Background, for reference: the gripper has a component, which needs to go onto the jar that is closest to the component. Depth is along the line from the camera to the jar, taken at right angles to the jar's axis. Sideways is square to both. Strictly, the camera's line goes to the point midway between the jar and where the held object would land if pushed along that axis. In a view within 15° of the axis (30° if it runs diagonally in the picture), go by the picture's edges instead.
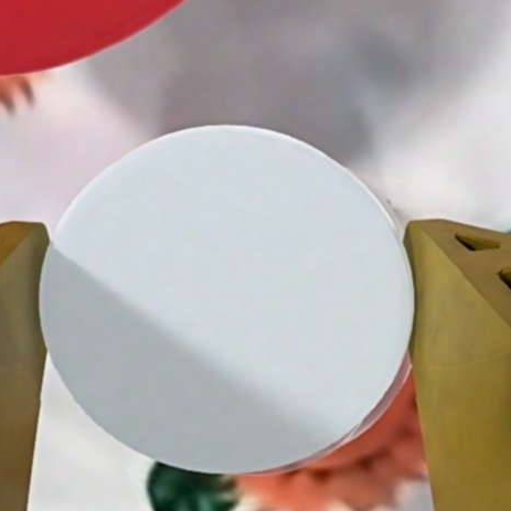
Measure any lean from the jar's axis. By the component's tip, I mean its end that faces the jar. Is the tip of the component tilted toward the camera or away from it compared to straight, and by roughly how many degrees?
Away from the camera, 9°
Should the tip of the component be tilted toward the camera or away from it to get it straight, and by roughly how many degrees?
Toward the camera, 9°
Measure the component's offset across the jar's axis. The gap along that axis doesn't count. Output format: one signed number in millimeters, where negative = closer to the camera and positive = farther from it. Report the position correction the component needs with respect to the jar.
14.1
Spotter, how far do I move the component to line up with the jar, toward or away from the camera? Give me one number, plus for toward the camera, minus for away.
-14.1 mm
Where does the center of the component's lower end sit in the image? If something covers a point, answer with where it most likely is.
(226,297)
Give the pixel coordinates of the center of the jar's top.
(233,365)
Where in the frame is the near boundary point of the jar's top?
(312,255)
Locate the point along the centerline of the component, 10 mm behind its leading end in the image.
(226,317)
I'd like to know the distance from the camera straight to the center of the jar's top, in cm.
11.7 cm
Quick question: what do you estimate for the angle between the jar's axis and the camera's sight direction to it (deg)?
29
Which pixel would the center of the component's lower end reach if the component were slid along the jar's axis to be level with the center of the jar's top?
(238,283)
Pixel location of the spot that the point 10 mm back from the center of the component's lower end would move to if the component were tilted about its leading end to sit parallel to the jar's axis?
(208,318)
